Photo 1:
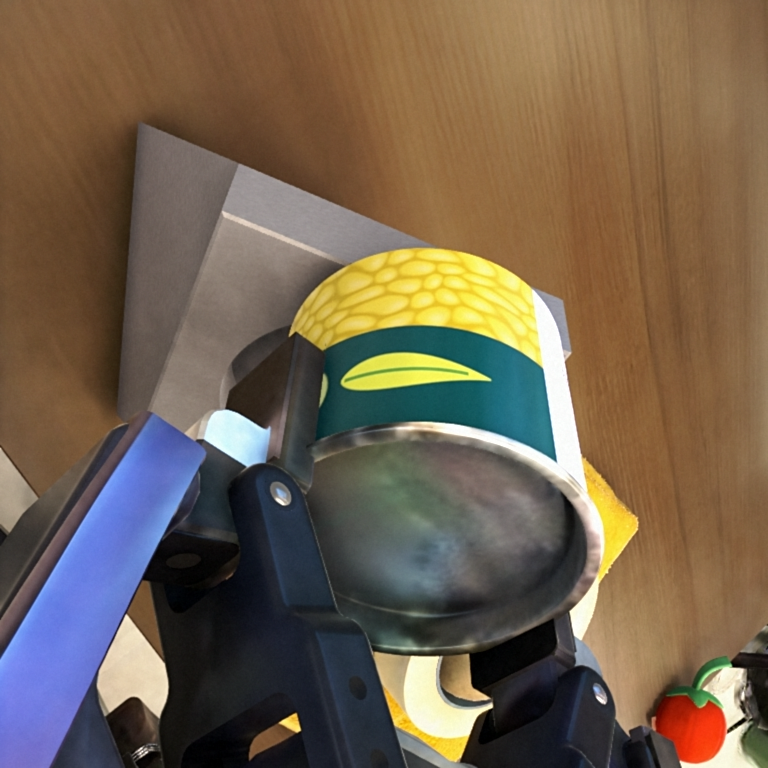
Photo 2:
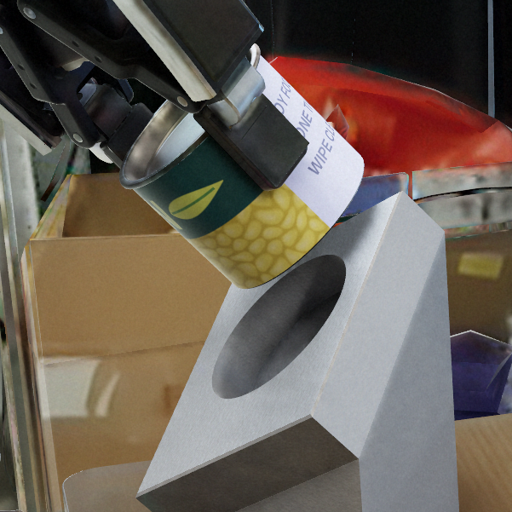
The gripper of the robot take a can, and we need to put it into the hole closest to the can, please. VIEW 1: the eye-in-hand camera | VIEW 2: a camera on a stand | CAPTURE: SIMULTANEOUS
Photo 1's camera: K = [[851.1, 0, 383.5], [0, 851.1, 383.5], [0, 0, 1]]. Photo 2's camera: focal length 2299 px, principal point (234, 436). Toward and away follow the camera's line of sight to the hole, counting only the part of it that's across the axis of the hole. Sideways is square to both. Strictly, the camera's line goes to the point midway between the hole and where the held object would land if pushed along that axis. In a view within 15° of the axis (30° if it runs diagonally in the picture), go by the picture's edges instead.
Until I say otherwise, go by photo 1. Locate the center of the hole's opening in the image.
(338, 414)
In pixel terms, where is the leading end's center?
(423, 363)
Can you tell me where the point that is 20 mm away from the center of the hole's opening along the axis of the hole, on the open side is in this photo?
(330, 470)
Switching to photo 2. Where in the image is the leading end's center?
(298, 221)
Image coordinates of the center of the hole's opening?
(277, 326)
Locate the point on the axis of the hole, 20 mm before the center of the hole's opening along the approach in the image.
(237, 289)
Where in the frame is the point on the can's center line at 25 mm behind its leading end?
(249, 173)
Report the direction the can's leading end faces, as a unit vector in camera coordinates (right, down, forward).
[0.69, 0.63, 0.37]
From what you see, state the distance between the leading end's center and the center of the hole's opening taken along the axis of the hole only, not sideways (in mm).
13.0
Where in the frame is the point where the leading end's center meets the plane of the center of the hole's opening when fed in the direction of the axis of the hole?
(323, 245)
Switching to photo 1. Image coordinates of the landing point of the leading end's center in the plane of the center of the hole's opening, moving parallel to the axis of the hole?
(424, 328)
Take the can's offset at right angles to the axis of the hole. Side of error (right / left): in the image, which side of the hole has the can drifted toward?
Right
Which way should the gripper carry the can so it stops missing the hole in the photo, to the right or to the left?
It should carry it to the left.
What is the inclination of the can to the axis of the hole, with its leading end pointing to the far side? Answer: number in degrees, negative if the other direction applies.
+1
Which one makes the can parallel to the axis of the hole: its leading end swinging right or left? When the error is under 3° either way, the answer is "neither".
neither
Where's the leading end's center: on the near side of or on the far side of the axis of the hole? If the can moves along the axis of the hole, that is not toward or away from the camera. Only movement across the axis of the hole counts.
Near side
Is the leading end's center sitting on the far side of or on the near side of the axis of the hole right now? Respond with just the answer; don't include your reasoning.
Near side
